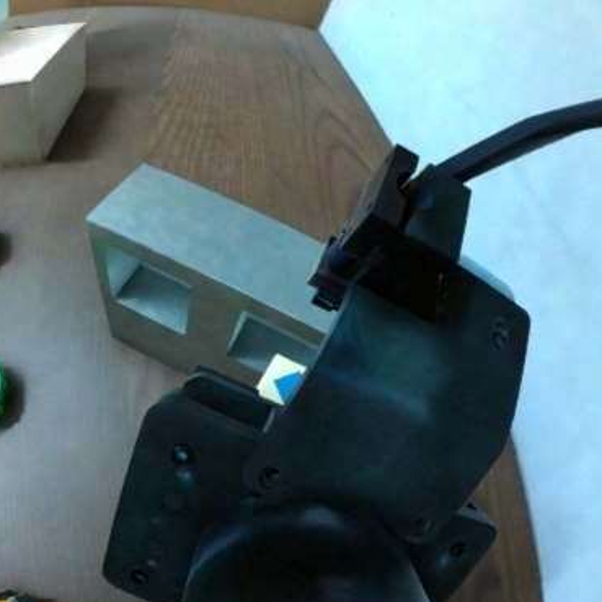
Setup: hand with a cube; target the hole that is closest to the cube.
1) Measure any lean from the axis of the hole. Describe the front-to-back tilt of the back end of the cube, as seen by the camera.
Leaning away from the camera

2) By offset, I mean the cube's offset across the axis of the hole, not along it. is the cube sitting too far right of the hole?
yes

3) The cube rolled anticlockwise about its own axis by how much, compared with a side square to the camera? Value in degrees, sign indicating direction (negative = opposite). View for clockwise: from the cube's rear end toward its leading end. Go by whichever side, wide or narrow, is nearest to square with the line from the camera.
-11.2
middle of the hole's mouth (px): (277, 356)
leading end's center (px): (310, 393)
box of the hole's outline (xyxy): [226, 309, 341, 393]

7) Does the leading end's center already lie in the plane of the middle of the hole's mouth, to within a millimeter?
no
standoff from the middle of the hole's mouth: 13 mm
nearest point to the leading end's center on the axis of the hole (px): (268, 378)
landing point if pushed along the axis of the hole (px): (318, 371)
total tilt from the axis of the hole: 1.7°
